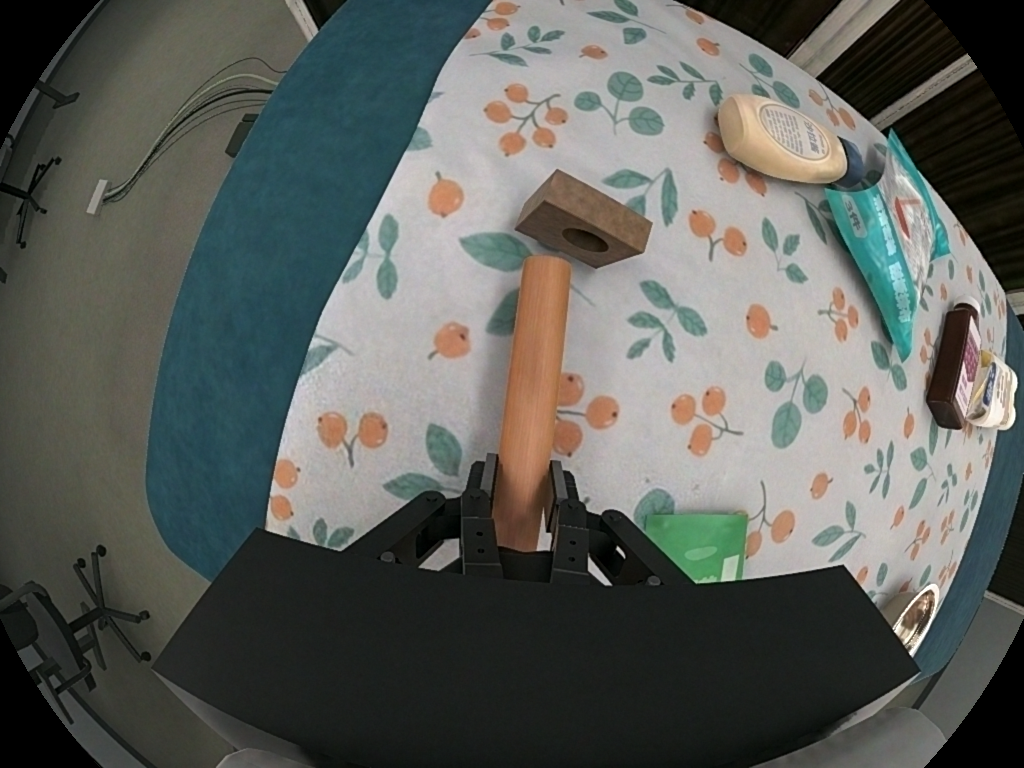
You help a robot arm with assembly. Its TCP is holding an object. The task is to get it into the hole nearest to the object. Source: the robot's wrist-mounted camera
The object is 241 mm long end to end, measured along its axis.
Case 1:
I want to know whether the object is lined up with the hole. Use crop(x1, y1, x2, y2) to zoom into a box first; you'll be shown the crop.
crop(420, 150, 660, 390)
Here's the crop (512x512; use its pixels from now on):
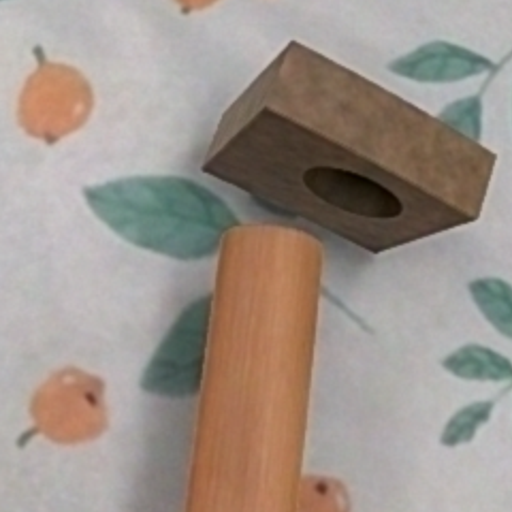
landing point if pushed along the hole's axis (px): (296, 177)
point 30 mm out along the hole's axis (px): (316, 296)
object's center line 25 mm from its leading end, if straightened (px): (240, 329)
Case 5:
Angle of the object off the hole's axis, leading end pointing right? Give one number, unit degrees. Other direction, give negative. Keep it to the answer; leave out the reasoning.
-13
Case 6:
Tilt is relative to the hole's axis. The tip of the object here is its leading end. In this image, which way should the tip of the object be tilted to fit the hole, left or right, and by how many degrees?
Right, 13 degrees
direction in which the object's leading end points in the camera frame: [0.12, -0.99, 0.02]
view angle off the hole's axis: 67°
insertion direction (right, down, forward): [0.34, -0.94, -0.01]
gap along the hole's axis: 1.91 cm
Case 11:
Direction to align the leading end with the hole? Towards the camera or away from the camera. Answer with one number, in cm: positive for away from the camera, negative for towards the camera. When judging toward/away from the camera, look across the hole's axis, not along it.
-0.26
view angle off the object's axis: 70°
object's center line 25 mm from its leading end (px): (262, 333)
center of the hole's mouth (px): (352, 193)
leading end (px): (272, 240)
